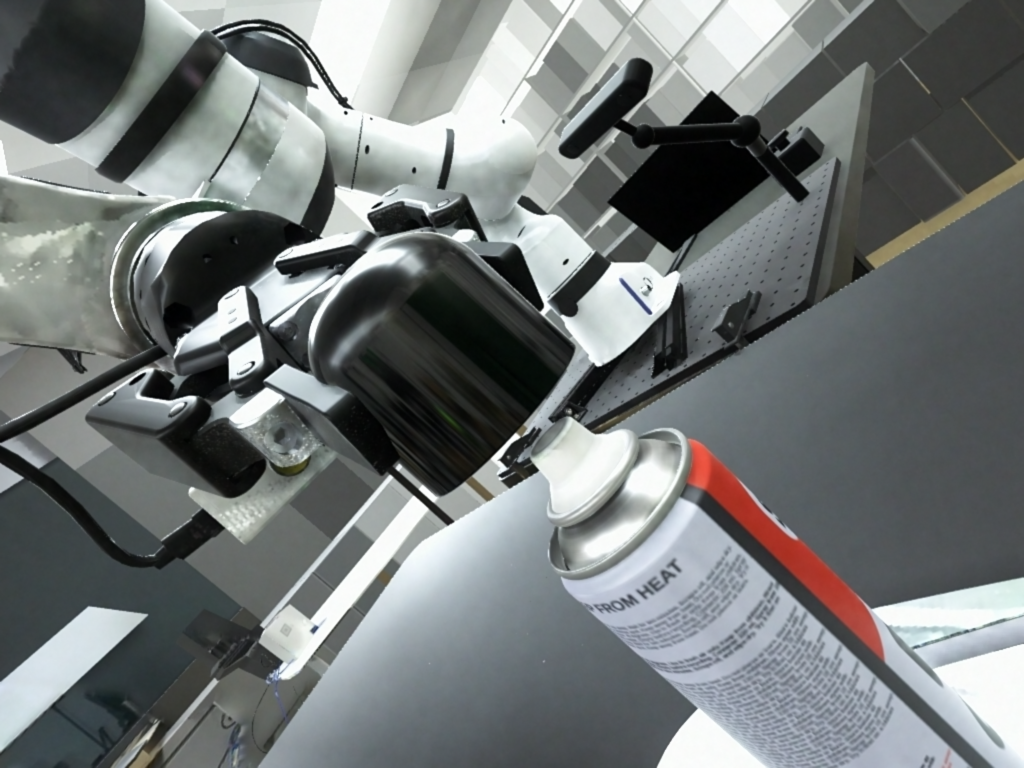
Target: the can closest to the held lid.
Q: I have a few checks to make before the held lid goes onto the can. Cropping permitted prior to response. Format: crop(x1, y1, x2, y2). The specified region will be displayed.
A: crop(330, 220, 620, 510)
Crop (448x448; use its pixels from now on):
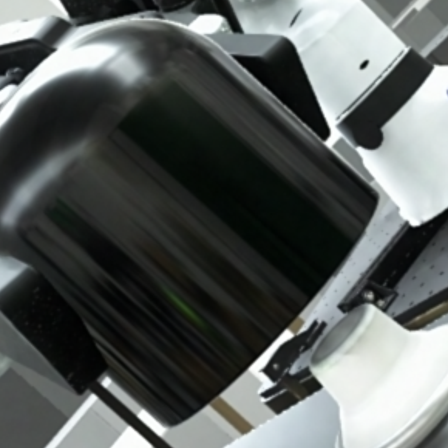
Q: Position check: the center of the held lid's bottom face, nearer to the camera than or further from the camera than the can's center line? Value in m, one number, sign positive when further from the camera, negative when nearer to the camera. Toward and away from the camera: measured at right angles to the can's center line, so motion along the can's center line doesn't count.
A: +0.0016
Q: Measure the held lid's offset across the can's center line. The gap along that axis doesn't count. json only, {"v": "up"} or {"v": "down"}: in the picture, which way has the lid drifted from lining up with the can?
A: {"v": "down"}
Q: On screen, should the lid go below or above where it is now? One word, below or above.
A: above
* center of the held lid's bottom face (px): (269, 306)
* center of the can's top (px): (337, 334)
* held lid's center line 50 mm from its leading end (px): (47, 103)
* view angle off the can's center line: 77°
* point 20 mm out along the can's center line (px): (252, 254)
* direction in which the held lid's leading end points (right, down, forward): [0.73, 0.68, 0.11]
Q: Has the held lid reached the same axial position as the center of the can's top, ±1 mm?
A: no
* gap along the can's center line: 0.0116 m
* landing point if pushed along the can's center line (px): (318, 352)
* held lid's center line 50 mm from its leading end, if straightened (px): (49, 101)
